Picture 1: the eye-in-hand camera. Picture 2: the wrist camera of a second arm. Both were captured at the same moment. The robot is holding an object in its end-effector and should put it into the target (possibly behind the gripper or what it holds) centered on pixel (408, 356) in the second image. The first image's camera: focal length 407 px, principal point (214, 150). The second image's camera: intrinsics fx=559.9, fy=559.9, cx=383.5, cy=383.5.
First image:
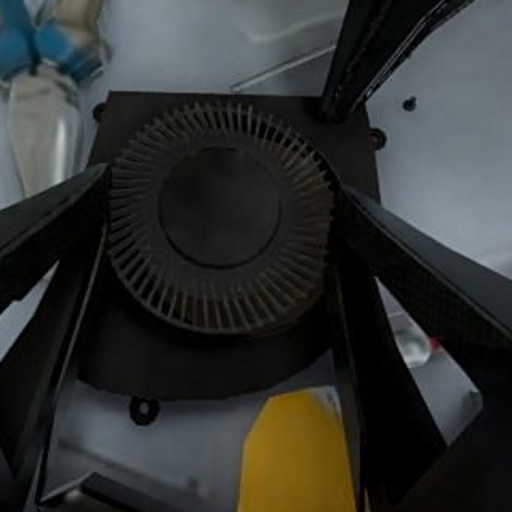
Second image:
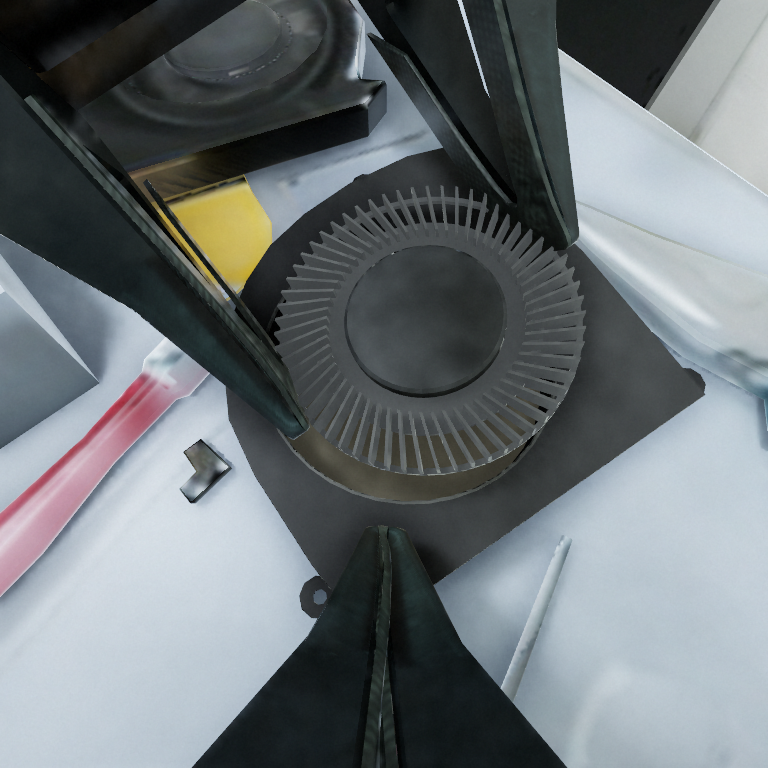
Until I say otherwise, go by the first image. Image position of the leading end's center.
(218, 209)

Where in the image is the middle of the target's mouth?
(236, 216)

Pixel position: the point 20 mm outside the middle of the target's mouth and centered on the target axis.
(231, 193)

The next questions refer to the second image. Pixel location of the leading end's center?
(425, 326)

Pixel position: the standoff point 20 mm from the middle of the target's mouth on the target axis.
(412, 307)

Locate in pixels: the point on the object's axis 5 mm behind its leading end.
(423, 315)

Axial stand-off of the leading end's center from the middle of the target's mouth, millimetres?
8.1 mm

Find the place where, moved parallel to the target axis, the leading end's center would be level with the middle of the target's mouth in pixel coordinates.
(423, 344)

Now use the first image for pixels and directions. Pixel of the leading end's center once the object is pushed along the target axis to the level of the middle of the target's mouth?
(221, 217)

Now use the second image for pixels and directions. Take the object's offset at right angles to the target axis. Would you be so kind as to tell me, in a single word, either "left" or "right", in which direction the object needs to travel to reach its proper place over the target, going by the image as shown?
left

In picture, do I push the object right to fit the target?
No

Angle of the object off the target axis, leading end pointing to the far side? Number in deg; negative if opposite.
5

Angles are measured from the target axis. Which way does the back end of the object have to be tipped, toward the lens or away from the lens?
Away from the lens

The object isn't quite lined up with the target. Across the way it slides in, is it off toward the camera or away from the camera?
away

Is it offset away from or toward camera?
Away

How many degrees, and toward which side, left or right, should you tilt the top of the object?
8 degrees, right
